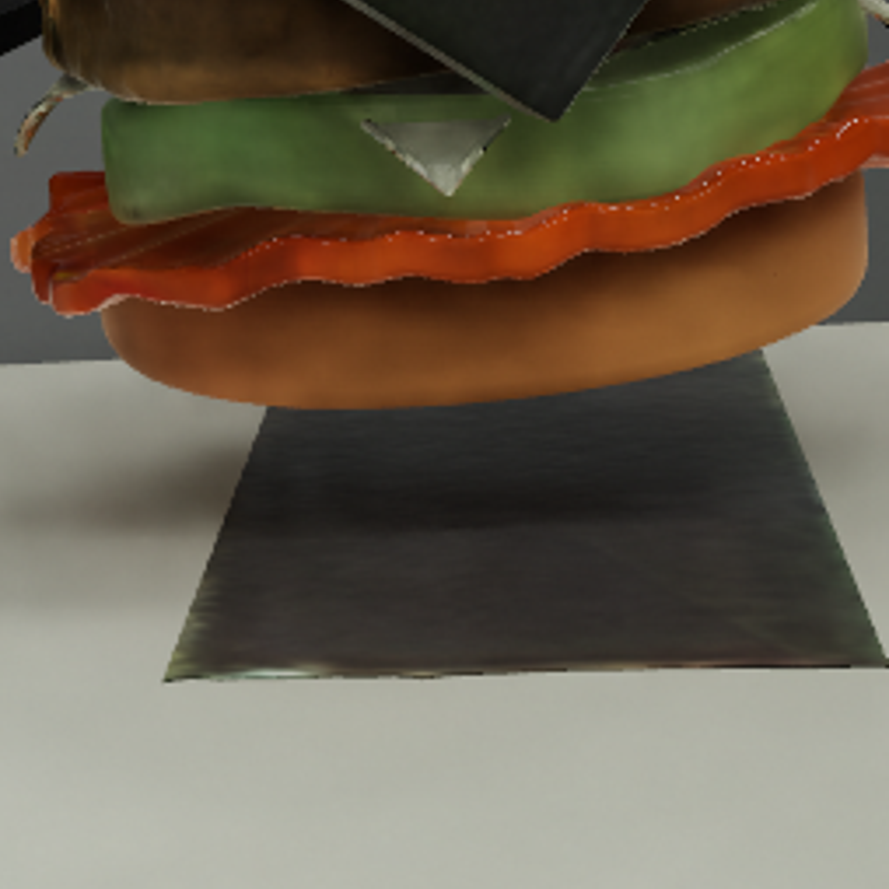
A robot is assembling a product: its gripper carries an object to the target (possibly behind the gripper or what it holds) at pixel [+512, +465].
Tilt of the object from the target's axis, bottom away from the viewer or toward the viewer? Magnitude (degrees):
away, 2 deg
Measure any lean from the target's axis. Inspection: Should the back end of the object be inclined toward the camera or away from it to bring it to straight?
The back end should be inclined 2° away from the camera.
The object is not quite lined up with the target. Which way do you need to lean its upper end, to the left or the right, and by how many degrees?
To the right, 2°
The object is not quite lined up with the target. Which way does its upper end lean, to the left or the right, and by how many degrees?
To the left, 2°
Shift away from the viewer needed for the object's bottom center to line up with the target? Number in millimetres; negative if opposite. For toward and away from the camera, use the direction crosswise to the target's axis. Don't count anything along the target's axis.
-5.2
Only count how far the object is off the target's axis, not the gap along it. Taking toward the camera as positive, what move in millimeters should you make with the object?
5.2 mm
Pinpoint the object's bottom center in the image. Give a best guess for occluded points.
(470, 307)
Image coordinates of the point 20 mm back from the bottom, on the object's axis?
(453, 96)
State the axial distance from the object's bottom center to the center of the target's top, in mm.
14.3 mm
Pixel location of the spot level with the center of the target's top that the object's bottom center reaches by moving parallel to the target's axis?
(475, 453)
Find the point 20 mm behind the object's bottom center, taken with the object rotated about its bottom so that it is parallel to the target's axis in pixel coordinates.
(462, 94)
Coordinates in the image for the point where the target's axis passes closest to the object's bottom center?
(507, 316)
